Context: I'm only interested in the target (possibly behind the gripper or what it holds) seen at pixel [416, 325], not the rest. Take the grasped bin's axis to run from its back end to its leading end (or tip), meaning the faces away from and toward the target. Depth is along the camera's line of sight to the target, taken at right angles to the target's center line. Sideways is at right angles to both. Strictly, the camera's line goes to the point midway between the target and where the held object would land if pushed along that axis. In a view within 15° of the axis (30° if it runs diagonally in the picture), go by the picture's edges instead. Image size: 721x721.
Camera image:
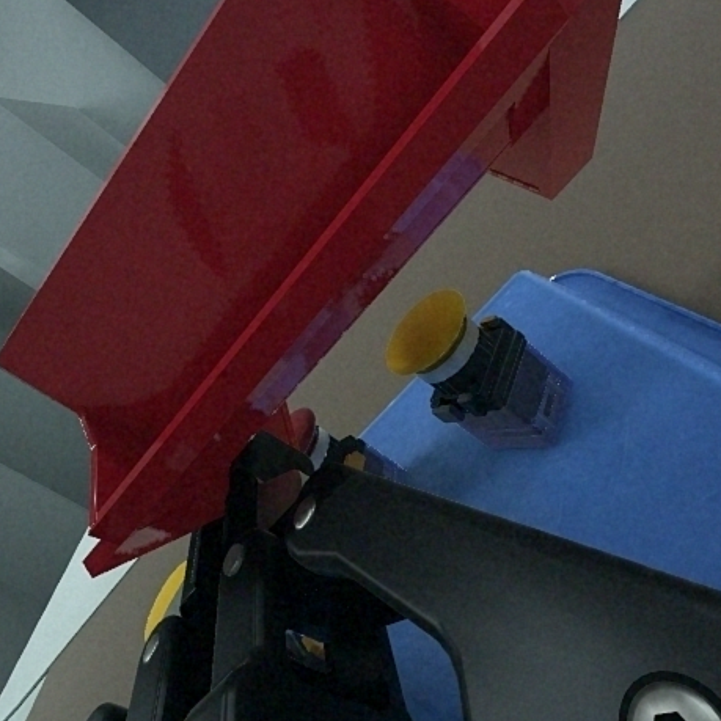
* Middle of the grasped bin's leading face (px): [341, 247]
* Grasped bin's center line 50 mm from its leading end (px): [227, 159]
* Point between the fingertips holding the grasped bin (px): [258, 469]
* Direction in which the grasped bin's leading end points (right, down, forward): [0.74, 0.47, 0.47]
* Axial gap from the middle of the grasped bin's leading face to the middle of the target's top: 42.2 mm
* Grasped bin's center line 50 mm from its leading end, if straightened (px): [228, 154]
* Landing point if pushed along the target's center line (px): [424, 316]
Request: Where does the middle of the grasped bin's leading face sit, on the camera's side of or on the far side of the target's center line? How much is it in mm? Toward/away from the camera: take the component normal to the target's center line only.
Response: Camera's side, 0.1 mm
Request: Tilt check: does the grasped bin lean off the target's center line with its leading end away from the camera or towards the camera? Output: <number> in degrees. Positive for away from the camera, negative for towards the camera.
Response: 13
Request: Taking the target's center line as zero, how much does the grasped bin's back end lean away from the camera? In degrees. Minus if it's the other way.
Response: -13
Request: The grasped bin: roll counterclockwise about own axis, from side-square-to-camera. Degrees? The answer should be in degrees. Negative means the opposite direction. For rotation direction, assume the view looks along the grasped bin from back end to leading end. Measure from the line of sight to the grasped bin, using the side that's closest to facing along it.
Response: -6
